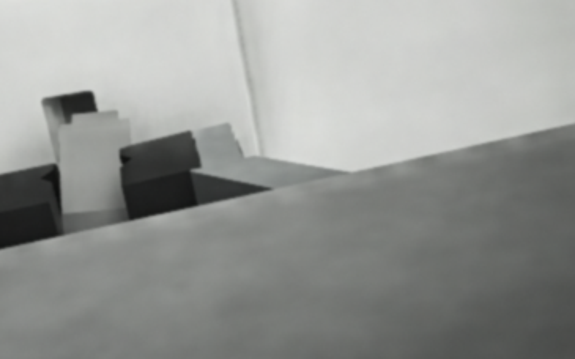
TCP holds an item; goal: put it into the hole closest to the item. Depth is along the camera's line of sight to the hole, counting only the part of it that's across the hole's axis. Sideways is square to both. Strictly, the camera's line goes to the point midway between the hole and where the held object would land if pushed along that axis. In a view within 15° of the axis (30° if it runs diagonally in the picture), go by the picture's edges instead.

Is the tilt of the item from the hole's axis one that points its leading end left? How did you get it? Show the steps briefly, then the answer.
Leading end at (101, 172)
10 mm back along its center line: (101, 198)
If it were straight, that would be at (87, 197)
The difference has a component of 12.9 px right
At about 7.43 px/mm, that's 12.9 / 7.43 = 1.7 mm
Its tail end leans asin(1.7 / 10) = 10° that way, so its leading end points left
=> Yes

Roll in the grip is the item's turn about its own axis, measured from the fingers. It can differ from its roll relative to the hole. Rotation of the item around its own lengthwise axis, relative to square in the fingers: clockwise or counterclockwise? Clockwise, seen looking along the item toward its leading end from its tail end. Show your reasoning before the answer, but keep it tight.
Across its leading end, its midline runs from (78, 174) to (123, 170)
Square in the fingers, that would run from (79, 177) to (123, 167)
So it's rolled about 8° clockwise
=> Clockwise

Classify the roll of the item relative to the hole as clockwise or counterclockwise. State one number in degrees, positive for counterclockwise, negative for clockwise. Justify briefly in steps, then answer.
Across its leading end, its midline runs from (78, 174) to (123, 170)
Matched to the hole, that would run from (79, 177) to (123, 167)
So it's rolled about 7° clockwise
=> -7

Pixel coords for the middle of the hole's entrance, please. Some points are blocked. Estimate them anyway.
(82, 161)

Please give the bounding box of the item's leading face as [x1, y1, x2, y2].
[71, 109, 129, 232]

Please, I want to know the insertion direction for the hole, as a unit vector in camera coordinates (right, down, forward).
[0.19, -0.34, 0.92]

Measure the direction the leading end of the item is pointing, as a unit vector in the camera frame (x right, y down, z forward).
[0.00, -0.35, 0.94]

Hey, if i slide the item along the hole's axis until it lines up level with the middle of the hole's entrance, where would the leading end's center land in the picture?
(105, 164)
